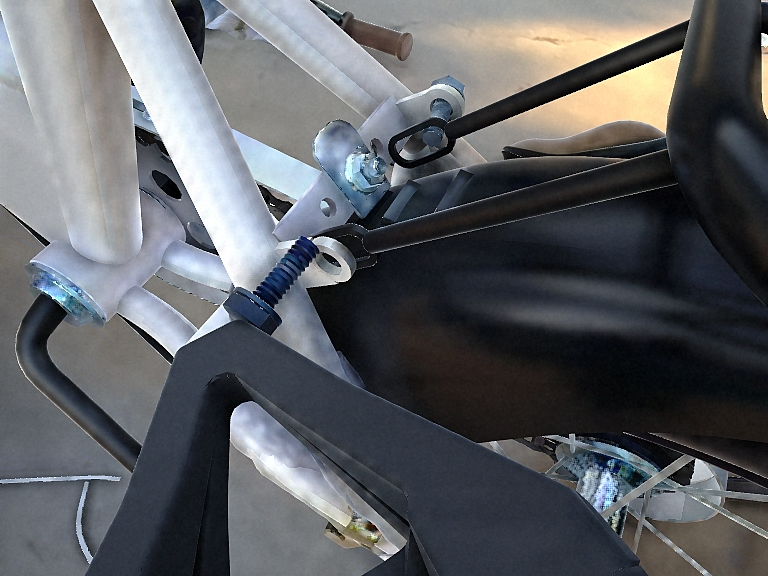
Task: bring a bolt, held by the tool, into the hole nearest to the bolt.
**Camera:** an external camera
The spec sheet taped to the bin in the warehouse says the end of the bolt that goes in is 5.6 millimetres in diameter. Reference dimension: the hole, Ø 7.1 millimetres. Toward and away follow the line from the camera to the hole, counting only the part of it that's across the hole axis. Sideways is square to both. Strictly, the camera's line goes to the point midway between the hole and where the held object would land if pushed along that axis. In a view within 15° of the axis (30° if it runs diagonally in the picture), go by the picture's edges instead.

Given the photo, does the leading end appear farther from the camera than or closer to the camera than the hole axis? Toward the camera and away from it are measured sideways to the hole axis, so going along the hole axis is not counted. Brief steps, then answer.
Leading end at (309, 245), hole at (328, 263)
Gap along the axis ≈ 2.6 mm
Pushed straight in, it lands at (315, 237)
Its miss has a component of 13.6 px closer to the camera
Scale that way ≈ 2.45 px/mm
Offset = 13.6 / 2.45 = 5.6 mm
Final answer: Closer
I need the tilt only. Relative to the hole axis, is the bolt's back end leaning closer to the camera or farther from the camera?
Farther
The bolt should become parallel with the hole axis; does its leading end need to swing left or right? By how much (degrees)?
2 degrees left
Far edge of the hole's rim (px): (322, 270)
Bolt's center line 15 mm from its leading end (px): (265, 297)
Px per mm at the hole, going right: 4.4
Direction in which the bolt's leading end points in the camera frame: [0.55, -0.76, 0.35]
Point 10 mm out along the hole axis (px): (305, 294)
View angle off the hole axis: 57 degrees
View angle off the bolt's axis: 71 degrees
